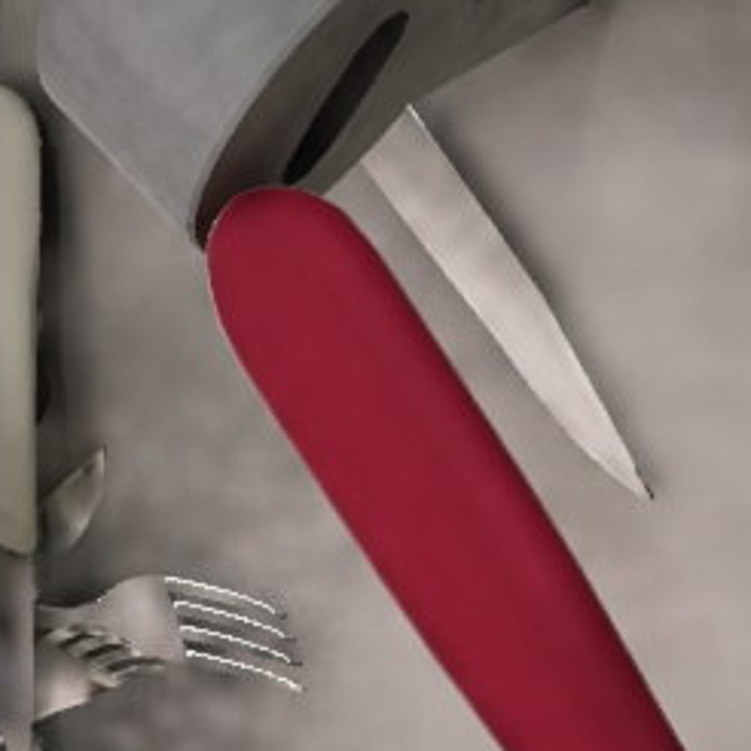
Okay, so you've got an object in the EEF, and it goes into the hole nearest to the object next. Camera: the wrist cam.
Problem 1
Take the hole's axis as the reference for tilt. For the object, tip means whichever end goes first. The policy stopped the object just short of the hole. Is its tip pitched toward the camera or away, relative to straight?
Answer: Its tip is pitched away from the camera.
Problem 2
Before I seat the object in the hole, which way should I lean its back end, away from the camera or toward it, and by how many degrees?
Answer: Away from the camera, by 5 degrees.
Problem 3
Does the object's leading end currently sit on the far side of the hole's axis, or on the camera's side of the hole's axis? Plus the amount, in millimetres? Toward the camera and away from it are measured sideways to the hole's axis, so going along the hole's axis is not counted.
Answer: camera's side, 6.9 mm
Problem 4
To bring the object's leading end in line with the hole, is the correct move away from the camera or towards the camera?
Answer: away
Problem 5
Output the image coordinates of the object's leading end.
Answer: [234, 202]
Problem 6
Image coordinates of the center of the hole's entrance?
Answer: [341, 104]
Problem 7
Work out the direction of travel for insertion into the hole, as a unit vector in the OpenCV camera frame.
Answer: [-0.70, -0.72, -0.01]
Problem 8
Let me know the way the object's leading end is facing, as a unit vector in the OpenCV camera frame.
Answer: [-0.54, -0.84, 0.05]
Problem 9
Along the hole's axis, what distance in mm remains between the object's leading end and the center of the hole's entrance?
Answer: 0.9 mm
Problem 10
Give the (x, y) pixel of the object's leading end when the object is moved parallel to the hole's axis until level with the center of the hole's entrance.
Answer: [228, 195]
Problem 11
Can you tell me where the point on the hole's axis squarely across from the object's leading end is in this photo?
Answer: [348, 110]
